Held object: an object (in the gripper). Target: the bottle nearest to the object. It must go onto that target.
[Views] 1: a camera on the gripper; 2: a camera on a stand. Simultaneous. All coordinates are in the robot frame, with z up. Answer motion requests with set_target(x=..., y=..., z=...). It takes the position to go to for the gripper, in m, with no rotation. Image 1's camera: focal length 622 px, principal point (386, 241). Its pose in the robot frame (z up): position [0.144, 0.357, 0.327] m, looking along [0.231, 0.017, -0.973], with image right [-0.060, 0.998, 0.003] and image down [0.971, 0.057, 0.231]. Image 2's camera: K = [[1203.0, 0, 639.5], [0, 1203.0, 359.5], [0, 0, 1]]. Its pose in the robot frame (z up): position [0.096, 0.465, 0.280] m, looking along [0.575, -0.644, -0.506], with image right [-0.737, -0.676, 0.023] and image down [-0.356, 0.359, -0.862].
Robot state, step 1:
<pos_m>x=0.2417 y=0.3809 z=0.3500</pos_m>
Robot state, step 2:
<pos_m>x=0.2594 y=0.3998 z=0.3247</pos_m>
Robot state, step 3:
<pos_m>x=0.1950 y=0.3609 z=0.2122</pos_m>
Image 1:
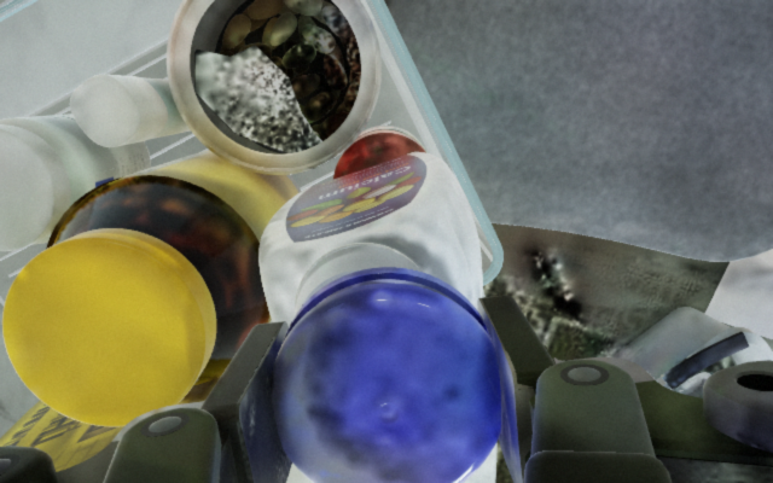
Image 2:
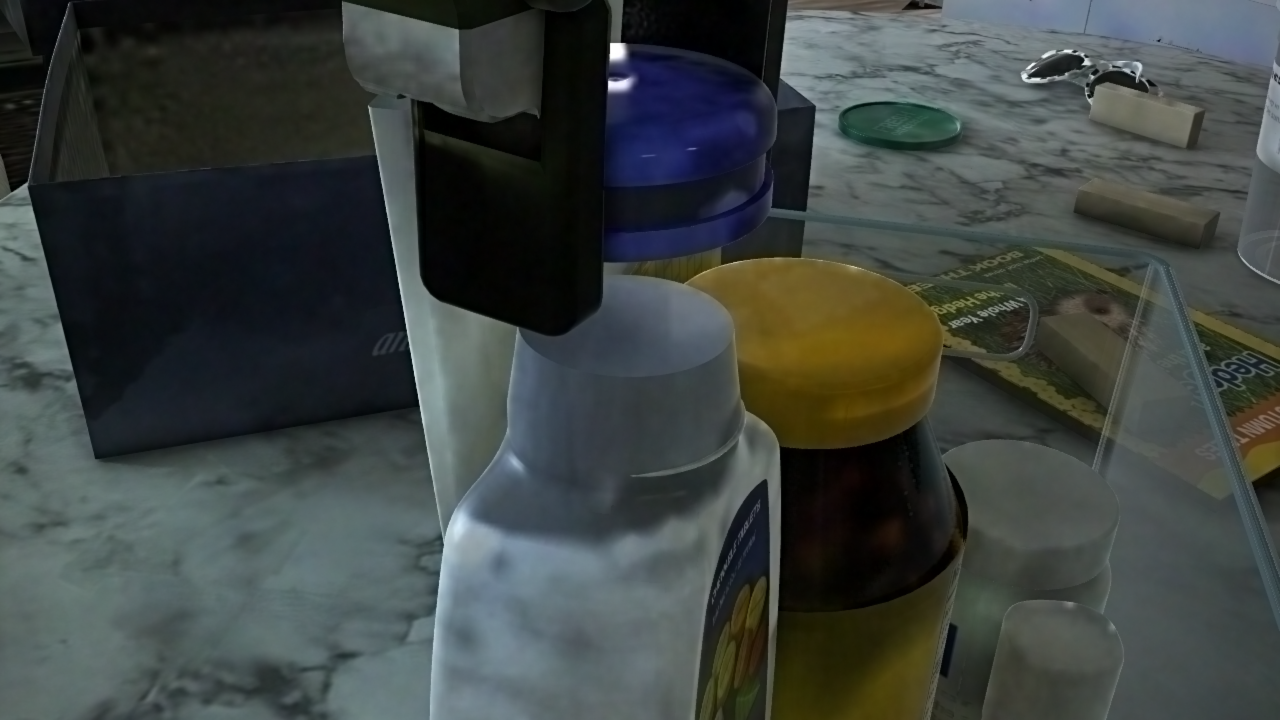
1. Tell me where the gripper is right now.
x=0.1950 y=0.3609 z=0.2122
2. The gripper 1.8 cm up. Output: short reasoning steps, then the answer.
Now at x=0.1950 y=0.3609 z=0.2122
Move by x=0.0000 y=0.0000 z=0.0180
x: 0.1950 + 0.0000 = 0.1950
y: 0.3609 + 0.0000 = 0.3609
z: 0.2122 + 0.0180 = 0.2302
Answer: set_target(x=0.1950, y=0.3609, z=0.2302)
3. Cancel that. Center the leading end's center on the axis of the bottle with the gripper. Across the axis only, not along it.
set_target(x=0.1972, y=0.3558, z=0.2122)
